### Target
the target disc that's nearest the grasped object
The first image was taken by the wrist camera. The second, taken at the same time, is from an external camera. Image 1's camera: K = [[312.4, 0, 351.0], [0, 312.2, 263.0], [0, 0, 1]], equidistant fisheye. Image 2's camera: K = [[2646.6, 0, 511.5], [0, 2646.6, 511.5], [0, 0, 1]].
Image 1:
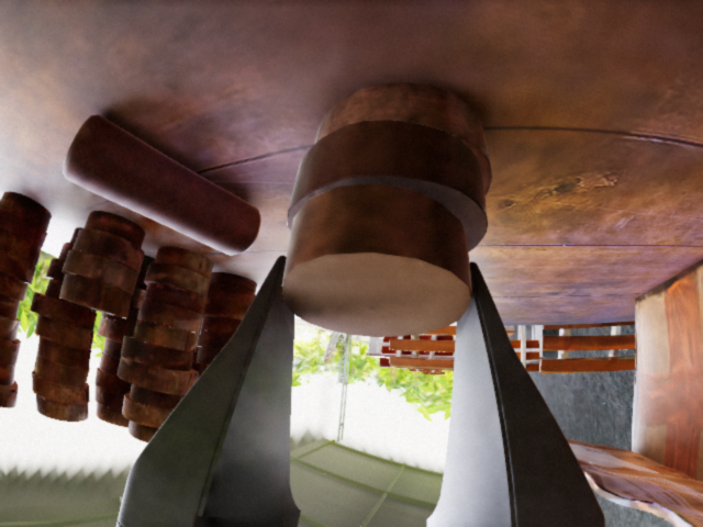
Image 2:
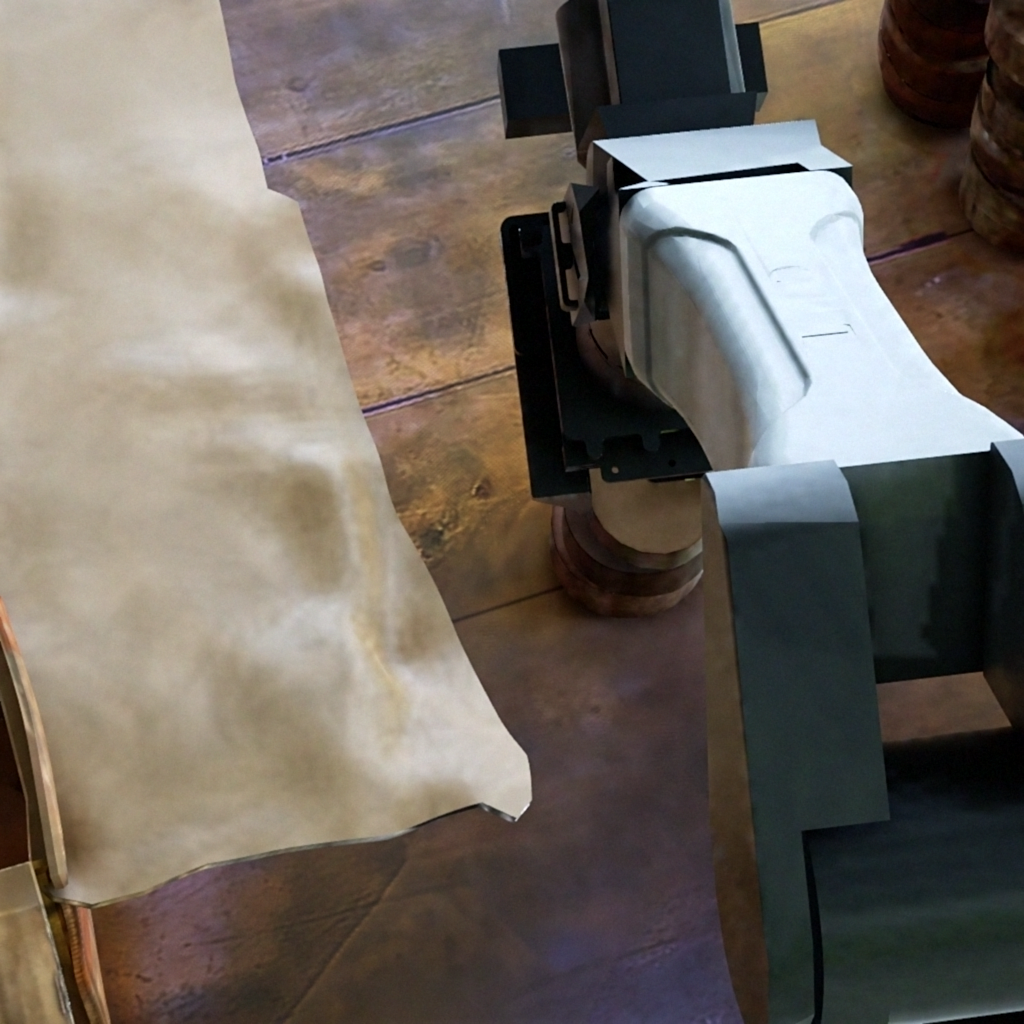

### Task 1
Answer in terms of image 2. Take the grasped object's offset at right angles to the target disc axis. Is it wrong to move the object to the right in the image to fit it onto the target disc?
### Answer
Yes
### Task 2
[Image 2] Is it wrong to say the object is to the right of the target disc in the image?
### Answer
No
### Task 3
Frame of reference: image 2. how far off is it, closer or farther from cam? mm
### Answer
closer, 5.0 mm
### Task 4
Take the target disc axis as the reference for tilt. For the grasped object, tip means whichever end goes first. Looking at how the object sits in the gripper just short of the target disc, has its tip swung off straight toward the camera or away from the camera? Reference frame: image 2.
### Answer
Its tip has swung 10° away from the camera.
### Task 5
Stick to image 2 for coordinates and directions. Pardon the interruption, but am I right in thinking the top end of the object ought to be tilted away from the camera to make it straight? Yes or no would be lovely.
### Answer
Yes
